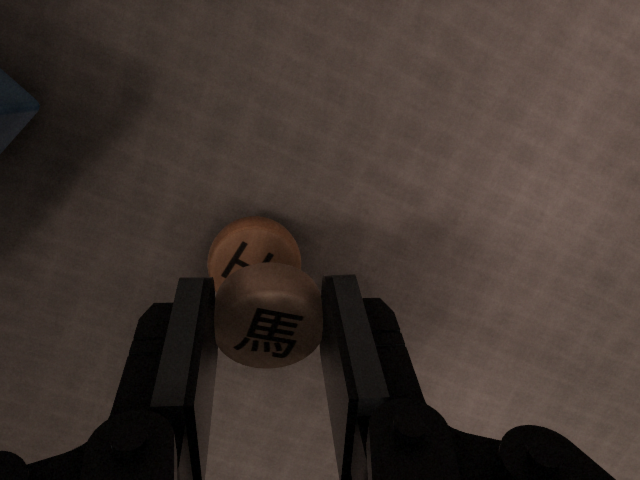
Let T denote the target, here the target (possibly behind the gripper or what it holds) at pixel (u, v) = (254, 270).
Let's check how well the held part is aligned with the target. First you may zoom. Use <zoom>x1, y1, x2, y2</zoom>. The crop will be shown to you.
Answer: <zoom>170, 210, 360, 400</zoom>
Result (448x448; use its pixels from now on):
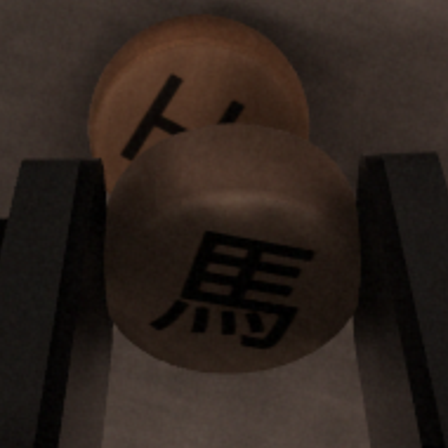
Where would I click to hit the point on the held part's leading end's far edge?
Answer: (235, 299)
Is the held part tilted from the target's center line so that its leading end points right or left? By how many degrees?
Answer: right, 1.2°
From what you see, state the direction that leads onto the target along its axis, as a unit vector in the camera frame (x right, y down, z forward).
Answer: [-0.11, -0.34, 0.93]
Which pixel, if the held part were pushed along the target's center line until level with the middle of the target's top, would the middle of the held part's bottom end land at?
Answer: (227, 138)
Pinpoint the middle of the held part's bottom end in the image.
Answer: (232, 213)
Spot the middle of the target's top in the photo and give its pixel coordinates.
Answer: (200, 143)
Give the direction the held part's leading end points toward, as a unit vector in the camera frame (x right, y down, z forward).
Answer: [-0.09, -0.61, 0.79]
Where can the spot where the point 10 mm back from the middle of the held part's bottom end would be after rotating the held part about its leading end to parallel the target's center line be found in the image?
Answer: (235, 261)
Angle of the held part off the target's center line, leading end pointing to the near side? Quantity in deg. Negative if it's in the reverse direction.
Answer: 17.5
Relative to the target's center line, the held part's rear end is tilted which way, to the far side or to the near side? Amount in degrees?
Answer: far side, 17.5°
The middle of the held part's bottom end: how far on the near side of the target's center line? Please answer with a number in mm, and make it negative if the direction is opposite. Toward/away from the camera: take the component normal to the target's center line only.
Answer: 0.5
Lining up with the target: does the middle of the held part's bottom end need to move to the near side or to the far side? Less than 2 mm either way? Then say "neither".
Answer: neither
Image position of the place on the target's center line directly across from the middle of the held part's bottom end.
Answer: (201, 220)
